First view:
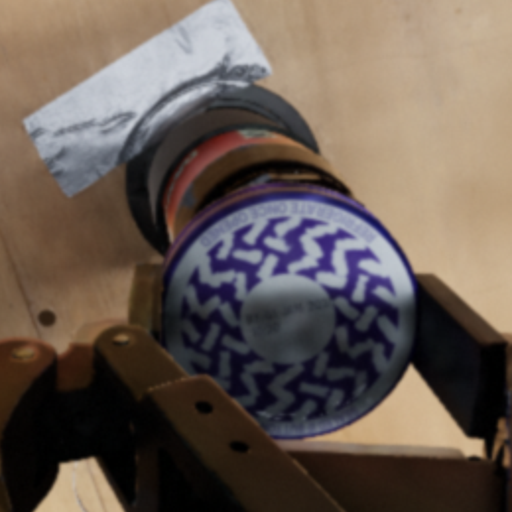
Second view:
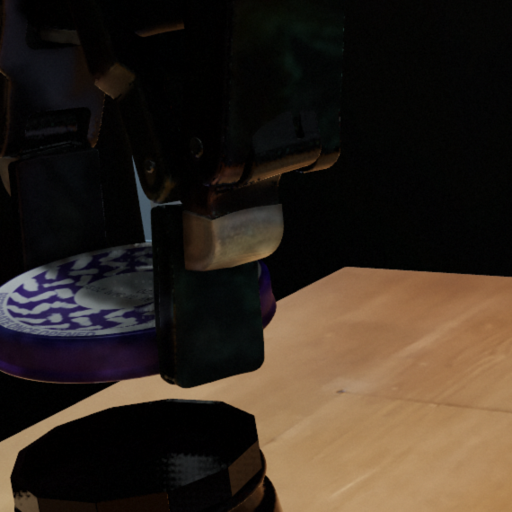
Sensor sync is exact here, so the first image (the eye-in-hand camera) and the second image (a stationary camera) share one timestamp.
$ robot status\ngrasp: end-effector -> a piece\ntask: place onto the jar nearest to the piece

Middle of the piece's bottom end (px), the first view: x=281, y=306
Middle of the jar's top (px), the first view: x=290, y=268
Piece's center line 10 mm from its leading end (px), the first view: x=288, y=322
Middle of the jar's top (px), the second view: x=136, y=445
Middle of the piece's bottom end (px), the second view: x=131, y=323
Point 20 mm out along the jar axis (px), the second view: x=124, y=367
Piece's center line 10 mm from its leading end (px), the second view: x=125, y=282
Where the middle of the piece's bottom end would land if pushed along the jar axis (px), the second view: x=151, y=460
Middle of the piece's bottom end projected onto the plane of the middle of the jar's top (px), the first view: x=255, y=262

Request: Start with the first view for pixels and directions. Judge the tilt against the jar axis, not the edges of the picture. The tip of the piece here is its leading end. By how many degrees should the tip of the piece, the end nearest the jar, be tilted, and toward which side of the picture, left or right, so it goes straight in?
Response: 4° to the left

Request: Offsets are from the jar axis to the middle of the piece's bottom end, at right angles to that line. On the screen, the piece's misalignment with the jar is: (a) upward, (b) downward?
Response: (a) upward

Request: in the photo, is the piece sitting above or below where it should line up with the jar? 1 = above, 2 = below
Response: 1

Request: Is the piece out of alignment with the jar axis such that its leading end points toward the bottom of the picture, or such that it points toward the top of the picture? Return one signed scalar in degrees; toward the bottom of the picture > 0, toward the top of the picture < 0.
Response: 1

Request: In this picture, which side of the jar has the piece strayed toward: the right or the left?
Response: It has strayed toward the left.
